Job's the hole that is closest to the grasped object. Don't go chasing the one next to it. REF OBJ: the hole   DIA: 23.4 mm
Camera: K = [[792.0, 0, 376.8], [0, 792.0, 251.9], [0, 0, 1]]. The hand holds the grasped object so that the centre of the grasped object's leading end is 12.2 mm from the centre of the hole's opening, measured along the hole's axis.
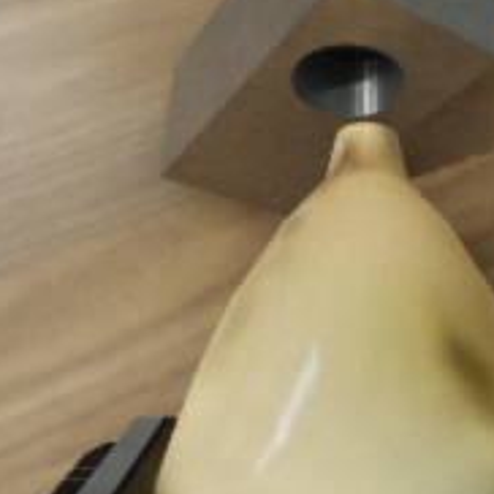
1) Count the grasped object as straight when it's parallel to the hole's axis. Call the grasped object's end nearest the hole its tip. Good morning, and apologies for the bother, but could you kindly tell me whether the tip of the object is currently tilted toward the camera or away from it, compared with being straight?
Toward
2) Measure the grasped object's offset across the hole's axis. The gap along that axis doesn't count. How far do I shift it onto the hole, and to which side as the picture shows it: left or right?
4 mm to the left
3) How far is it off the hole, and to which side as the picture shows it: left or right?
4 mm to the right
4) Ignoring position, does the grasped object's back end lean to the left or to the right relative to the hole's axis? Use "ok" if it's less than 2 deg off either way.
ok
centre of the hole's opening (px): (348, 82)
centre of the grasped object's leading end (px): (367, 132)
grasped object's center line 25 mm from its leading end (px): (366, 252)
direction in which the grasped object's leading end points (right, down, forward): [0.00, -0.95, 0.31]
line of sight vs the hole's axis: 52 deg
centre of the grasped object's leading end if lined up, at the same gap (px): (347, 132)
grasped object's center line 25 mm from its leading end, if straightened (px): (366, 246)
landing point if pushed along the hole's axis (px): (367, 82)
